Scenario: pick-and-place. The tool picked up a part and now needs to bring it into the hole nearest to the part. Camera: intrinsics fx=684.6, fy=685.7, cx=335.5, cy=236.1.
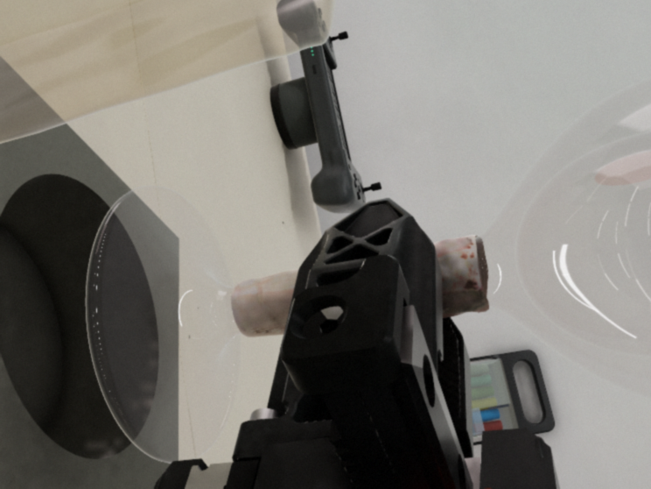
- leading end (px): x=172, y=320
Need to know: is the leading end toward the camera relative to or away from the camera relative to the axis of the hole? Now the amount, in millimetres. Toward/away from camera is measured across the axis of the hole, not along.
away, 0.8 mm
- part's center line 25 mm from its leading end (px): x=263, y=306
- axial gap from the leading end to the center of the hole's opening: 21.2 mm
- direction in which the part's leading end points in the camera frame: [-0.94, 0.17, 0.28]
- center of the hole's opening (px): x=89, y=312
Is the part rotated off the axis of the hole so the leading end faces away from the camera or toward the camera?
away
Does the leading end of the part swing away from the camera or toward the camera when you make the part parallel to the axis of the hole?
toward
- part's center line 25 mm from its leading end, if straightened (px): x=266, y=298
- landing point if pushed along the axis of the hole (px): x=97, y=338
